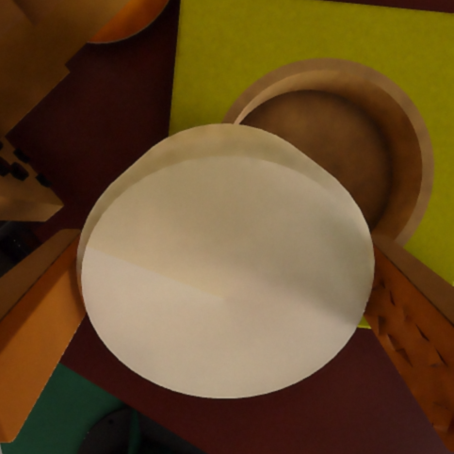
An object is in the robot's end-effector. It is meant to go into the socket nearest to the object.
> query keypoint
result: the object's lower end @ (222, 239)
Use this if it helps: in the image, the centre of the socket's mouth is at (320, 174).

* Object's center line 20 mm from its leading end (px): (224, 287)
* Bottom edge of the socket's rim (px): (317, 273)
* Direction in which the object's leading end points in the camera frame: [0.01, -0.40, 0.91]
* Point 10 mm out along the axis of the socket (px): (334, 171)
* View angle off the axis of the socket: 18°
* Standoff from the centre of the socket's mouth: 11.0 mm
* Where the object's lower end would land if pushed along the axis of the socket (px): (221, 234)
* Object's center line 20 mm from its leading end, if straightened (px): (224, 252)

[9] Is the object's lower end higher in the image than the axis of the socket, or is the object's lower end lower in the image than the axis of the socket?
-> Lower

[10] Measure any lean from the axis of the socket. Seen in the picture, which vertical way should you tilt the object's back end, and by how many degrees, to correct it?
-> Up, 19°

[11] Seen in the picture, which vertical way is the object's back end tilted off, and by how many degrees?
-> Down, 19°
